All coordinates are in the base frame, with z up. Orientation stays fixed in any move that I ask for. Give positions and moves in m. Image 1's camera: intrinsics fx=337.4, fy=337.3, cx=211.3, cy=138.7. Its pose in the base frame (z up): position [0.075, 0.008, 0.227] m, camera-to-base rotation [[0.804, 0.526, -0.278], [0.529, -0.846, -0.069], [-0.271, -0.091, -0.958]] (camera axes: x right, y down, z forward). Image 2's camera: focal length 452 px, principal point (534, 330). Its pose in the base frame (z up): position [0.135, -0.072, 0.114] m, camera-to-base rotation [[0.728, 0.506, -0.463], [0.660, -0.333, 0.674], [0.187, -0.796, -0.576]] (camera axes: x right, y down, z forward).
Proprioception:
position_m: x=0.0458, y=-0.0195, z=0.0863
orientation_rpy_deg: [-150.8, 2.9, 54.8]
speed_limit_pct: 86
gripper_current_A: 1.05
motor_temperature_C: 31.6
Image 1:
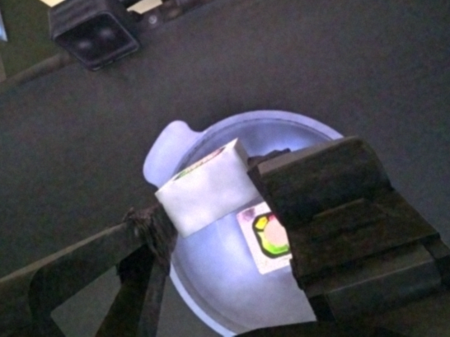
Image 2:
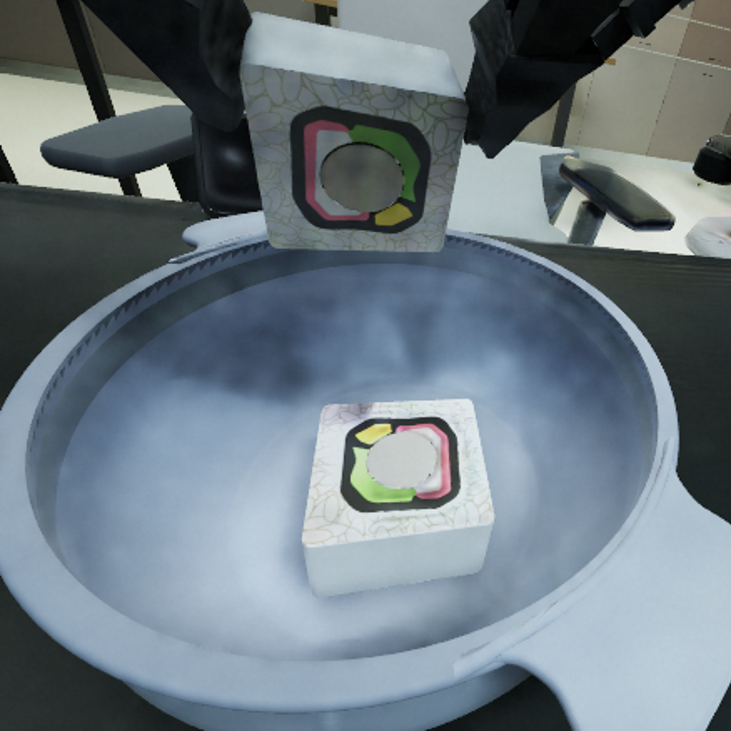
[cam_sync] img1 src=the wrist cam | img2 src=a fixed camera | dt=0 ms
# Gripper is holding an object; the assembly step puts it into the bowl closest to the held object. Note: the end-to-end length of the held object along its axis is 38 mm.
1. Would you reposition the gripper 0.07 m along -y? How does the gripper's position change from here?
x=0.0000, y=-0.0700, z=0.0000

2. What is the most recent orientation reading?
[-150.8, 2.9, 54.8]
